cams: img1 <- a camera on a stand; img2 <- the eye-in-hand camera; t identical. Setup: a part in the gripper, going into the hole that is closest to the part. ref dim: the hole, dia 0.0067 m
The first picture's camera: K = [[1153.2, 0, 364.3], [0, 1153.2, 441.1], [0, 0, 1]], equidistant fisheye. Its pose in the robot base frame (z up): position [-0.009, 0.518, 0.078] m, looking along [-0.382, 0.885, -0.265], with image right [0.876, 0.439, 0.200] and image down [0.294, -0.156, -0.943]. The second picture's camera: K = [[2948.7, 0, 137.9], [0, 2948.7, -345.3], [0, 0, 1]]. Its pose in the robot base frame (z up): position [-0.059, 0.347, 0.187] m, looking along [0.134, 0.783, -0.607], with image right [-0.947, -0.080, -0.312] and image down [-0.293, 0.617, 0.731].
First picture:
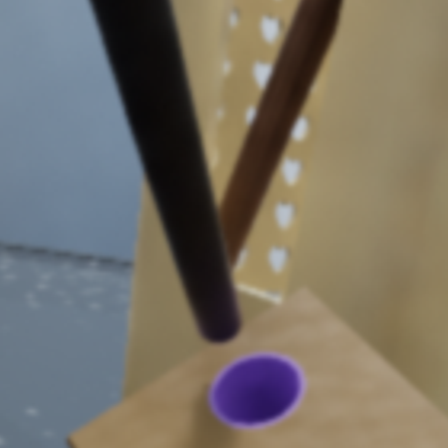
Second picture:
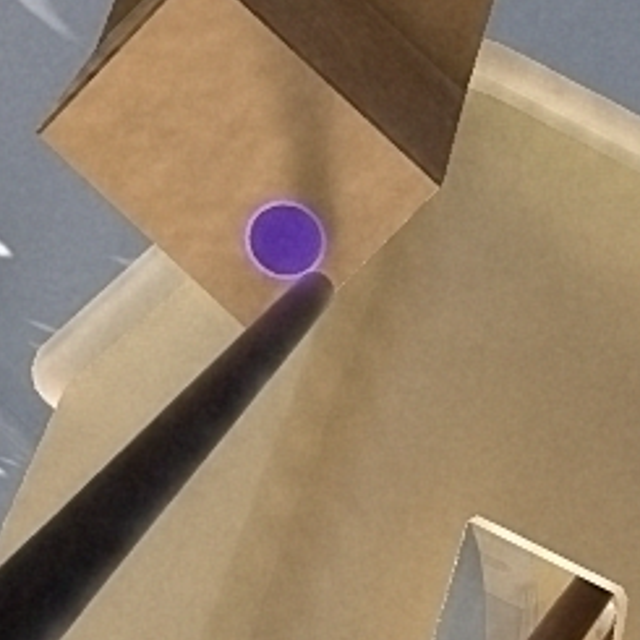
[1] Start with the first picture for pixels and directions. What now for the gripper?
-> Swing the part's back end 8.0 deg further from the camera, pivoting on its leading end. Move the part 1.1 mm to the right and 4.7 mm nearer to the camera. Then push it straight in.
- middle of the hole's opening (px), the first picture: [257, 389]
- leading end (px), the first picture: [221, 329]
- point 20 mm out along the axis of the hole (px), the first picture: [192, 190]
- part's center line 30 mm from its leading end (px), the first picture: [138, 26]
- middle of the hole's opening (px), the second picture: [285, 240]
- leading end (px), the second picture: [317, 288]
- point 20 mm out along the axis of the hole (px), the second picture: [254, 317]
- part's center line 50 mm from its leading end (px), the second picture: [171, 448]
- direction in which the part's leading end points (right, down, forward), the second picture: [0.28, -0.03, 0.96]
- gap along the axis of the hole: 2.7 mm
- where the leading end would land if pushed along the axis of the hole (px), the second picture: [320, 278]
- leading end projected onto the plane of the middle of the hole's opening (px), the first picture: [229, 352]
